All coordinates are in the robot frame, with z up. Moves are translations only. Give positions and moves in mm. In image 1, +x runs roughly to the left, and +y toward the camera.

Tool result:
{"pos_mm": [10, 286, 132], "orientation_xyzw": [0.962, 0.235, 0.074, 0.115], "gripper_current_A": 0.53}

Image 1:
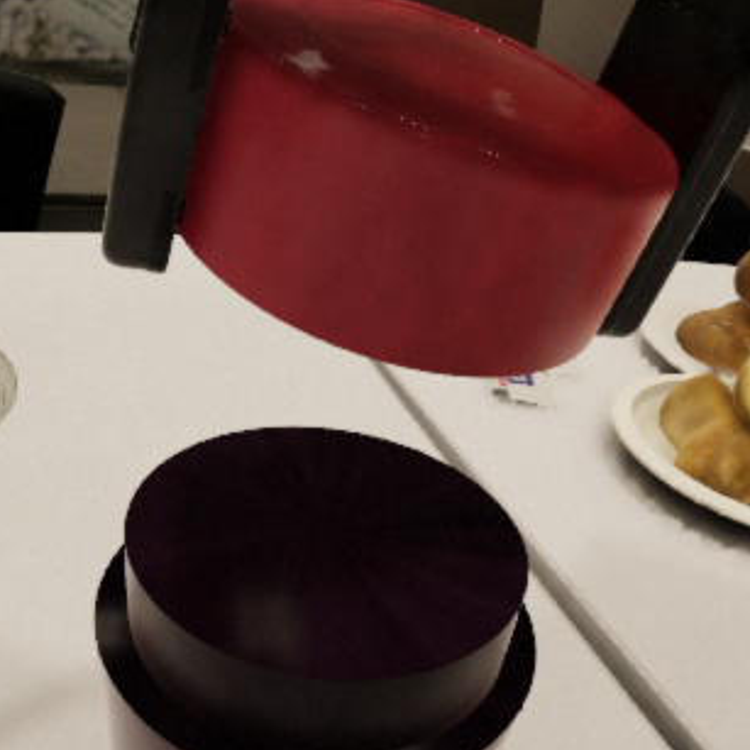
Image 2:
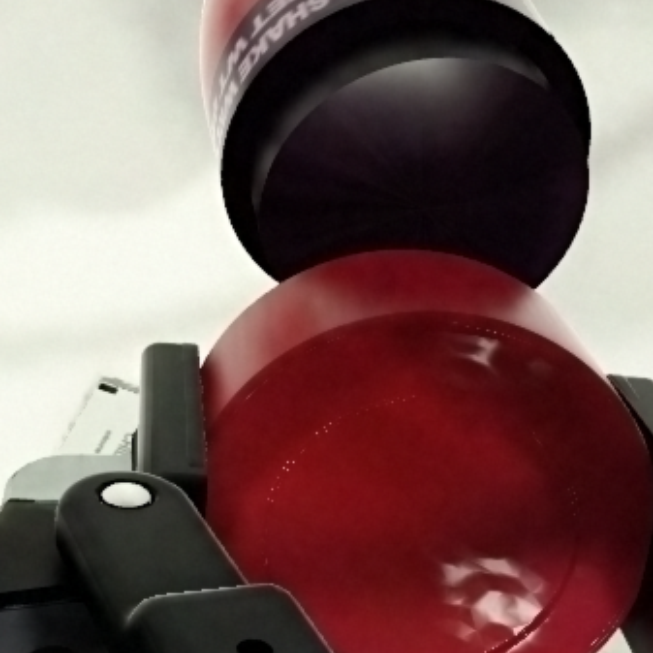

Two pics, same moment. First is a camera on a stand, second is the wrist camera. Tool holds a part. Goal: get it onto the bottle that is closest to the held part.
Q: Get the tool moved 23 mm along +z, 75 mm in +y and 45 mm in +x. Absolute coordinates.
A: [55, 361, 155]
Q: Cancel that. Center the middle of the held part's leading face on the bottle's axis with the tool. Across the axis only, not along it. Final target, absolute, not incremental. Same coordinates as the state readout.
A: [9, 304, 132]
